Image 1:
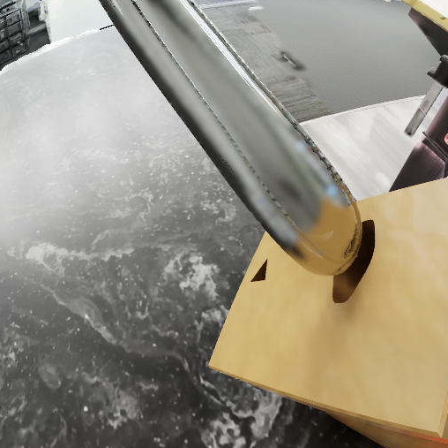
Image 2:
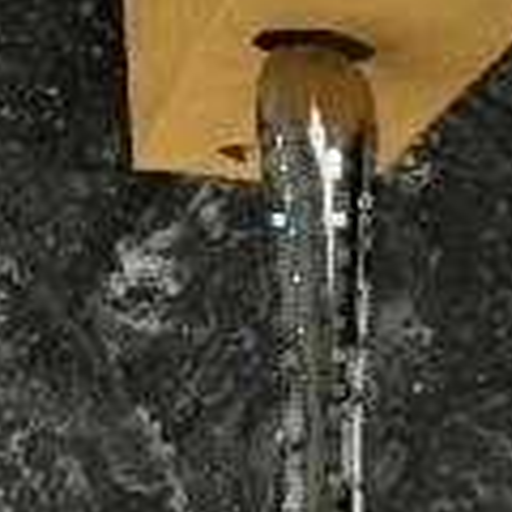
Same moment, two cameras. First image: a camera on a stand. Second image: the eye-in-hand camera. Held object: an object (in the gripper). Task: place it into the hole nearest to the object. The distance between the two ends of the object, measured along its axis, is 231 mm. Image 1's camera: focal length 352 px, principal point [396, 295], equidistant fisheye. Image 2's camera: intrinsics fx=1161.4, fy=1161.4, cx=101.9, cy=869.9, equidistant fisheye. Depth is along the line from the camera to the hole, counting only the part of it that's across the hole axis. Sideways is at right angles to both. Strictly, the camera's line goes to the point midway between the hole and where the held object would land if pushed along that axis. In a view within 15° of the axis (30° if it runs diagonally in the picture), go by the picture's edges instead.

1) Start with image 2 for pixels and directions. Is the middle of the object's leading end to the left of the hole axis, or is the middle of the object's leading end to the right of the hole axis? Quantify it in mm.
0 mm
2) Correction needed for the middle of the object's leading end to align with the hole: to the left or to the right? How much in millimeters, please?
0 mm
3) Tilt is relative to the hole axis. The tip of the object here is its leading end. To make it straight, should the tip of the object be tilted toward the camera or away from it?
The tip should be tilted 9° toward the camera.
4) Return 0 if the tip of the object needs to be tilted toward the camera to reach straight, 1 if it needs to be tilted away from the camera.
0
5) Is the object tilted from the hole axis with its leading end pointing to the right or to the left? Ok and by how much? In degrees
Right, 3°
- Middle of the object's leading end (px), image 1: [351, 256]
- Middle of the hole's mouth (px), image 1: [353, 259]
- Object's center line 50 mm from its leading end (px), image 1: [204, 75]
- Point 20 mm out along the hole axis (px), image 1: [290, 207]
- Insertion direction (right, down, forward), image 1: [0.56, 0.45, 0.69]
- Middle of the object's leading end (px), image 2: [314, 49]
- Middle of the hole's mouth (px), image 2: [314, 46]
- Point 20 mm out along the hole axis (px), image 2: [325, 134]
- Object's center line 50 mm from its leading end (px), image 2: [322, 266]
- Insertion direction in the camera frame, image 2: [-0.04, -1.00, -0.09]
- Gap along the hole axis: 1 mm
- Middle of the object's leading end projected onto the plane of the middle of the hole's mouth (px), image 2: [313, 46]
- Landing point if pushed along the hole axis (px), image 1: [353, 258]
